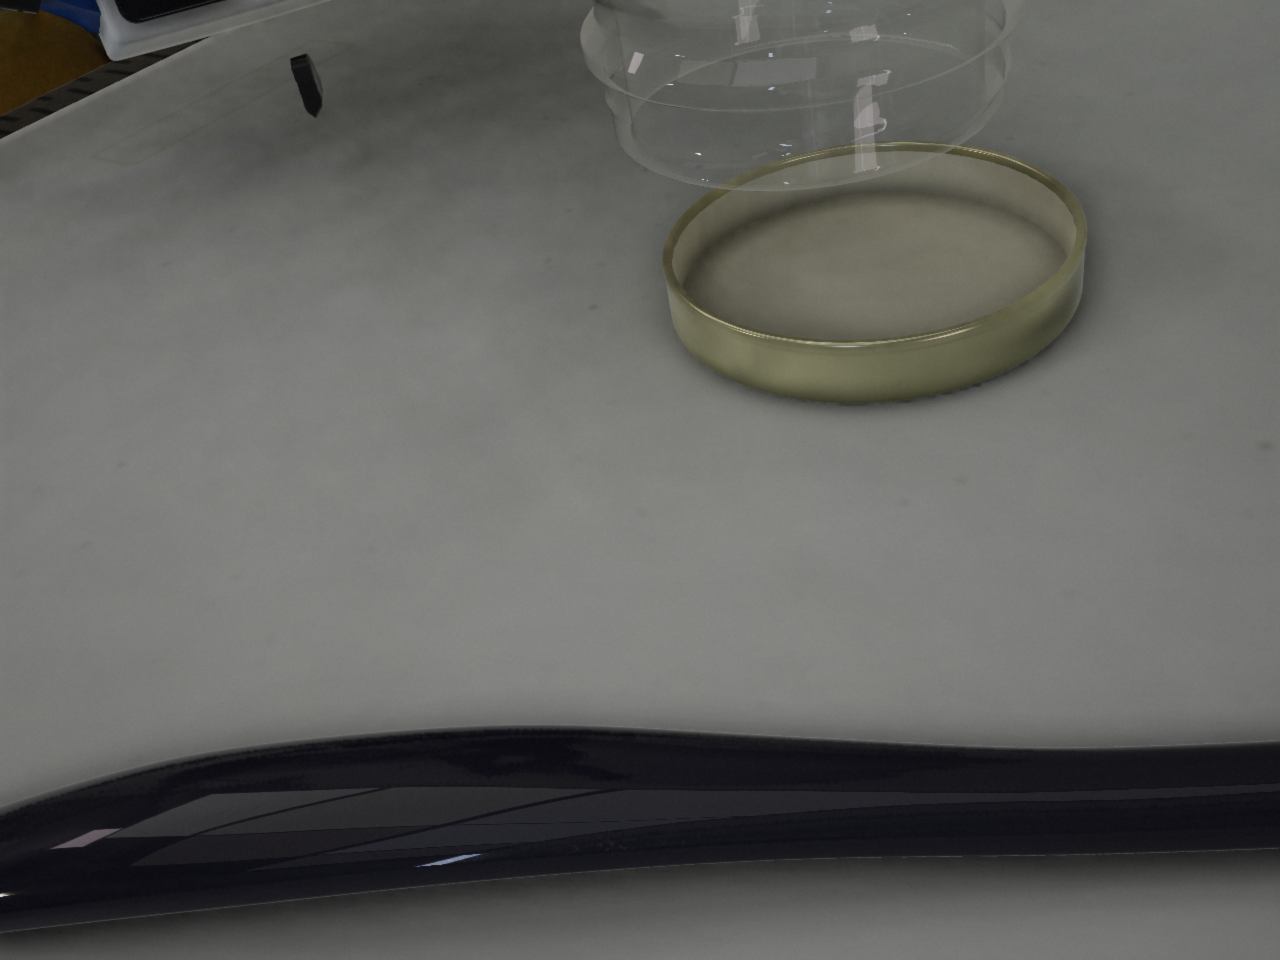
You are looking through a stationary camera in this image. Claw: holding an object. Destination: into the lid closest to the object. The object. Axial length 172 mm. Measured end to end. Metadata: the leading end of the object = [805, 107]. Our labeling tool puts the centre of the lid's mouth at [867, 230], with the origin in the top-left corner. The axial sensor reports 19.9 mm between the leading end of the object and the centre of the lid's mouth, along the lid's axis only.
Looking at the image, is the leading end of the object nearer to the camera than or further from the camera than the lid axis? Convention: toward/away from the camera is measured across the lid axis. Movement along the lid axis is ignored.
Further
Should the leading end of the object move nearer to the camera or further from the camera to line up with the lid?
Nearer
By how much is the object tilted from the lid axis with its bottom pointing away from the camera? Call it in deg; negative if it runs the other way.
-1
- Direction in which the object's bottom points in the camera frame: [0.15, 0.78, 0.60]
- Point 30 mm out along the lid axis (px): [858, 44]
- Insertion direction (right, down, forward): [0.15, 0.78, 0.61]
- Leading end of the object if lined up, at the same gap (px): [862, 111]
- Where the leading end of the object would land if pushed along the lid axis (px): [814, 224]
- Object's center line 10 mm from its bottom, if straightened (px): [800, 42]
